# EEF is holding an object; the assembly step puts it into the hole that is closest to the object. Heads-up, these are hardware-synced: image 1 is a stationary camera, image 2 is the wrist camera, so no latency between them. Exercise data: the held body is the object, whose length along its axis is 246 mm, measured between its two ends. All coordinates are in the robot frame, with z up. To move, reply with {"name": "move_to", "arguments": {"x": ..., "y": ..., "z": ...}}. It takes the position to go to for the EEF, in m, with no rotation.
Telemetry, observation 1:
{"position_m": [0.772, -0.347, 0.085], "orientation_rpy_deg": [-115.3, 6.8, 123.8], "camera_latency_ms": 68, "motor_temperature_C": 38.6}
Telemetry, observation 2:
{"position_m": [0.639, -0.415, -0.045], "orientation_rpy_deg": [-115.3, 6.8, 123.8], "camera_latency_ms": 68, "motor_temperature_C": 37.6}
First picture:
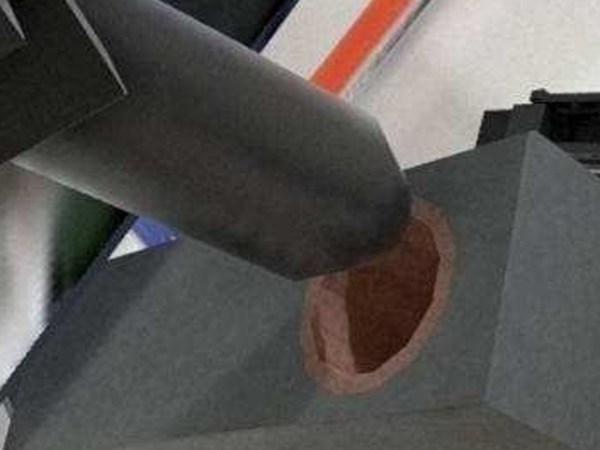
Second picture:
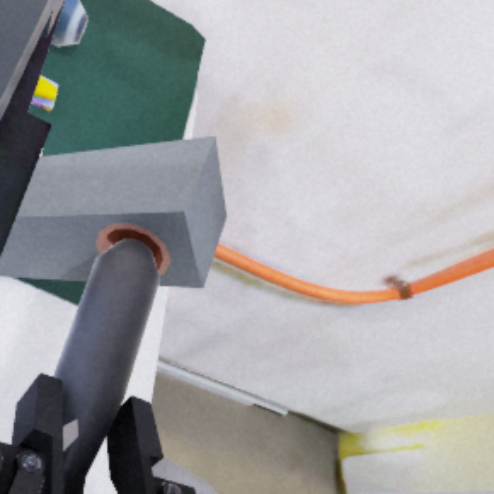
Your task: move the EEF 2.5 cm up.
{"name": "move_to", "arguments": {"x": 0.639, "y": -0.415, "z": -0.020}}
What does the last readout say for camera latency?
68 ms
